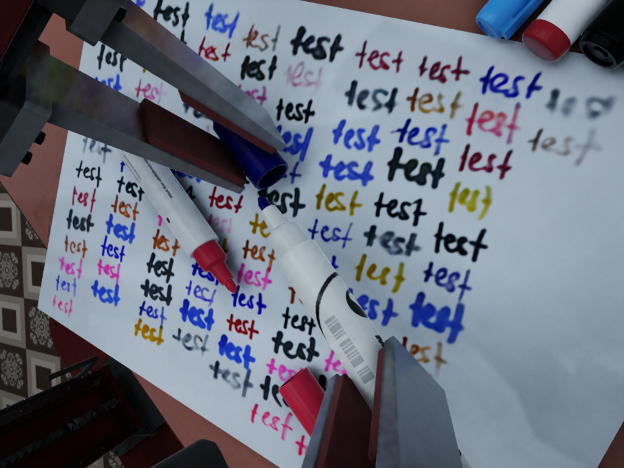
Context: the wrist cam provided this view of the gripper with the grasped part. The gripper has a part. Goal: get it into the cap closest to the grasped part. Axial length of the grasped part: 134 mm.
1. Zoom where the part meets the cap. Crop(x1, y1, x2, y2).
crop(190, 120, 330, 260)
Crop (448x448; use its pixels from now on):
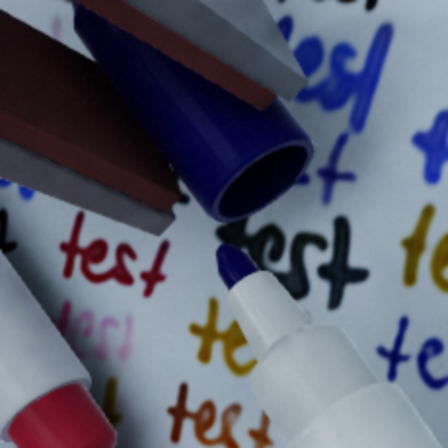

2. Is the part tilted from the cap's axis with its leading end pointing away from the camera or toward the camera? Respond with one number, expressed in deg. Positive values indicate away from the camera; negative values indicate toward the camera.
6

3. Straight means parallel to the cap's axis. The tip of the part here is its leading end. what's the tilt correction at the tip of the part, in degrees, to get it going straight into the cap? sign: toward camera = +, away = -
+6°

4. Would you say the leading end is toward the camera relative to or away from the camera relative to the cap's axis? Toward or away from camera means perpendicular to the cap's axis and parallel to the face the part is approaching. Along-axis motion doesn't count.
Toward

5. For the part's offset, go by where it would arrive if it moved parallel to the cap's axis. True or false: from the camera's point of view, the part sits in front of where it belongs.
True

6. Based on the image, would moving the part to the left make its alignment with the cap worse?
Yes

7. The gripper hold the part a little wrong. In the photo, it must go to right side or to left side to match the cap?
Right side

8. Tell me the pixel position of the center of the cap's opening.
(263, 182)

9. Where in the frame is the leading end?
(220, 244)

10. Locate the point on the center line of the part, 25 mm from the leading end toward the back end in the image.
(331, 410)

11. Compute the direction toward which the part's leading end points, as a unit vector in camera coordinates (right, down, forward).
[-0.54, -0.78, 0.30]

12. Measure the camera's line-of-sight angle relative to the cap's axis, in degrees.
68 degrees

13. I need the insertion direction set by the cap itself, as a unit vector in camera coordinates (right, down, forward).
[-0.59, -0.78, 0.20]

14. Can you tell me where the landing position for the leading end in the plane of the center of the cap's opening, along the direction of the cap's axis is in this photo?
(192, 206)
